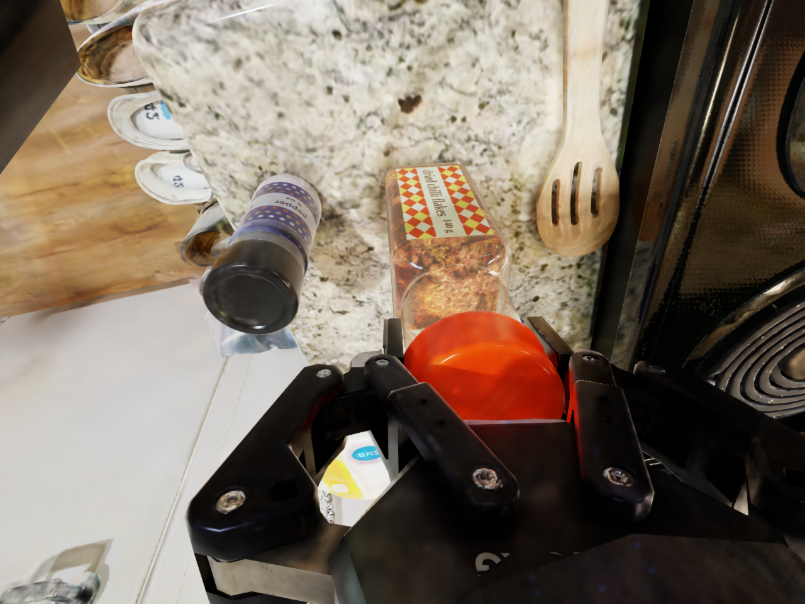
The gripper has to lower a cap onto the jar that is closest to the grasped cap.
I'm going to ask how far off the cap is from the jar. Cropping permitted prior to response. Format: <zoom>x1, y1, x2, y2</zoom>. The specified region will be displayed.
<zoom>320, 210, 590, 480</zoom>
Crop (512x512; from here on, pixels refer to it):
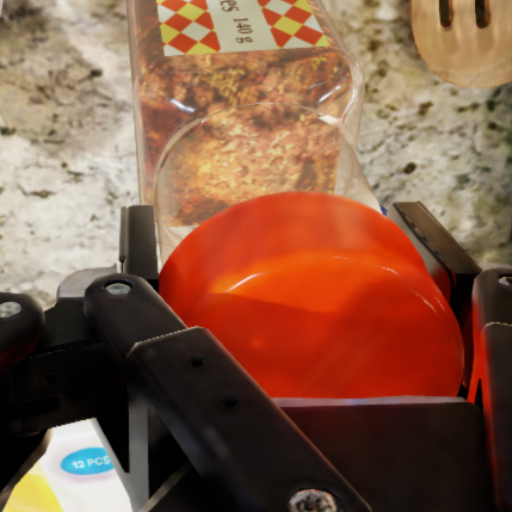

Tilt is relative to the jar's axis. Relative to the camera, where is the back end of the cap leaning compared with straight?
Toward the camera

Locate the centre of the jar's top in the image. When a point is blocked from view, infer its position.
(273, 251)

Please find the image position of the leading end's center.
(287, 313)

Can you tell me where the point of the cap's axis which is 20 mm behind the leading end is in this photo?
(308, 380)

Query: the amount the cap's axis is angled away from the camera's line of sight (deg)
38°

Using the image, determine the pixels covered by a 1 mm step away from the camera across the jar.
3.0

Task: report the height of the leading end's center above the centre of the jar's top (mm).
17.6 mm

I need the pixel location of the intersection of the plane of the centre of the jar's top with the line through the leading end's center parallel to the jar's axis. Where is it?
(270, 252)

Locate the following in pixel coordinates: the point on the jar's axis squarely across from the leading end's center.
(290, 312)
